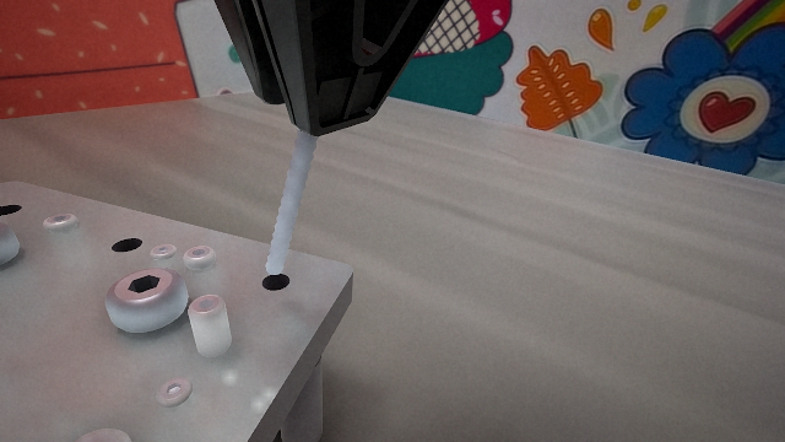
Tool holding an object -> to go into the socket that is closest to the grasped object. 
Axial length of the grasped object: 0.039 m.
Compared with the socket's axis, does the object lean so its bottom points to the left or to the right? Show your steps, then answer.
Bottom at (273, 269)
20 mm back along its center line: (295, 183)
If it were straight, that would be at (265, 175)
The difference has a component of 29.1 px to the right
At about 6.17 px/mm, that's 29.1 / 6.17 = 4.7 mm
Its back end leans asin(4.7 / 20) = 14° that way, so its bottom points to the left
Answer: Left
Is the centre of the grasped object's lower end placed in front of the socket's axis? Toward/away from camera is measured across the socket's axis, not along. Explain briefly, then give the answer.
Bottom at (273, 269), socket at (276, 281)
Gap along the axis ≈ 8.3 mm
Pushed straight in, it lands at (276, 301)
Its miss has a component of 19.7 px toward the viewer
Scale that way ≈ 3.02 px/mm
Offset = 19.7 / 3.02 = 6.5 mm
Answer: Yes
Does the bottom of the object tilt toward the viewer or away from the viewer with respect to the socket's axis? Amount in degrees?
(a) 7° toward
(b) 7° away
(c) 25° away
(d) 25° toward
b
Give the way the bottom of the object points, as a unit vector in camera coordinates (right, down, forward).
[-0.35, 0.80, 0.50]
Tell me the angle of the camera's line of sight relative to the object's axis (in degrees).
47°
